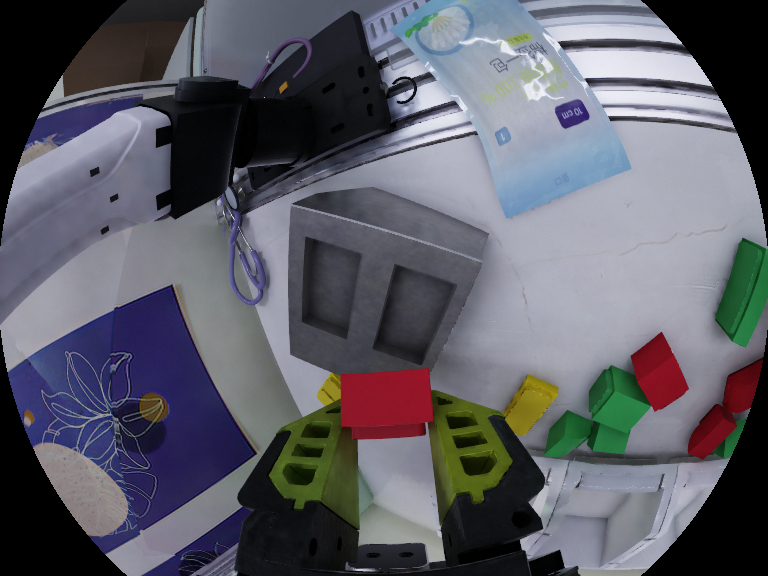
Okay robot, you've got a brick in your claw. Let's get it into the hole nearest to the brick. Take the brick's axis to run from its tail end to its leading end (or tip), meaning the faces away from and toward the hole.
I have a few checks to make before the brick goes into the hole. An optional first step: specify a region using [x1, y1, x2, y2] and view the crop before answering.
[270, 220, 540, 490]
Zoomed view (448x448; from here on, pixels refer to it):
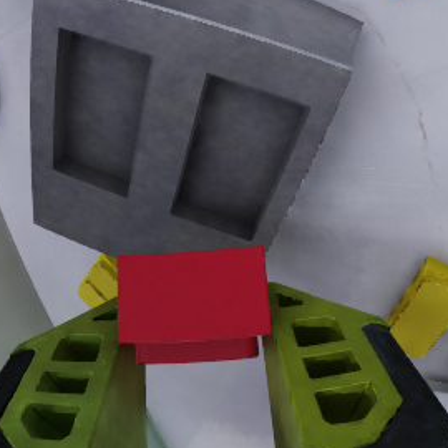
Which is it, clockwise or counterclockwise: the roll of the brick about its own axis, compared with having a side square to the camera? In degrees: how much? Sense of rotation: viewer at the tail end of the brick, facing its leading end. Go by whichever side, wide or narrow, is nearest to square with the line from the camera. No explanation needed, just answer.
3° counterclockwise
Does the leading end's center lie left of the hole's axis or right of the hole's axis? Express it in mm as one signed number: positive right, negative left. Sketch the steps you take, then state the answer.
Leading end at (198, 273), hole at (232, 167)
Gap along the axis ≈ 50.9 mm
Pushed straight in, it lands at (232, 168)
Its miss has a component of 0.7 px right
Scale that way ≈ 2.71 px/mm
Offset = 0.7 / 2.71 = 0.3 mm
Final answer: 0.3
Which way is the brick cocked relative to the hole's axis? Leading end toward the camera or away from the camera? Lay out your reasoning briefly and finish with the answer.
If it were straight, the brick would be seen about 53° from end-on
It's seen about 81° from end-on
Its tail end leans 81 - 53 = 28° away from the camera, so its leading end points toward the camera
Final answer: toward
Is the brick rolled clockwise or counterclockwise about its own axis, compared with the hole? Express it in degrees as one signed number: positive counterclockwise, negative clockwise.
14
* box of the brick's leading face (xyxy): [116, 245, 263, 289]
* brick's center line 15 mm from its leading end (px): (201, 325)
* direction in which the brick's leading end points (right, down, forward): [-0.06, -0.87, 0.49]
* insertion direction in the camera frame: [0.27, -0.49, 0.83]
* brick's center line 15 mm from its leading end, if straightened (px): (183, 315)
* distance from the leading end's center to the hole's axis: 0.2 mm
